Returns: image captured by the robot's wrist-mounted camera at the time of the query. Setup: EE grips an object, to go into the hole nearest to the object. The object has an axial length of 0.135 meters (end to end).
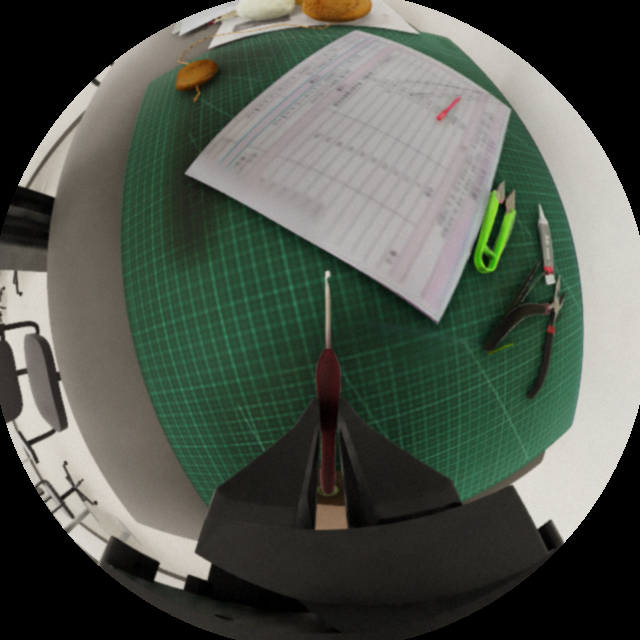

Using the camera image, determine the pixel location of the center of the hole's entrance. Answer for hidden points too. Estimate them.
(328, 489)
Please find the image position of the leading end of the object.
(328, 492)
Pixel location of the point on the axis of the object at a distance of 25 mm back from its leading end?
(328, 468)
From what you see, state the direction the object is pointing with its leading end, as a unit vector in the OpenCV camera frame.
[0.01, 0.99, 0.15]
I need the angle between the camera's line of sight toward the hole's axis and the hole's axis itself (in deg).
43 deg
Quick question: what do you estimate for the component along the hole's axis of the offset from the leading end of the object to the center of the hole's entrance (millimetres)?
3 mm
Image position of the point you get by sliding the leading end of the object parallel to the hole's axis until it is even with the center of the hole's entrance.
(328, 495)
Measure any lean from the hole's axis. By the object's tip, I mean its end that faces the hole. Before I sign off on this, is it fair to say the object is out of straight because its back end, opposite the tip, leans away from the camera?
No
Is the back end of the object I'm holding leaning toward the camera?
Yes.
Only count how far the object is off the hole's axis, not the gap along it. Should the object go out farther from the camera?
Yes
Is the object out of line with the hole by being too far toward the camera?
Yes
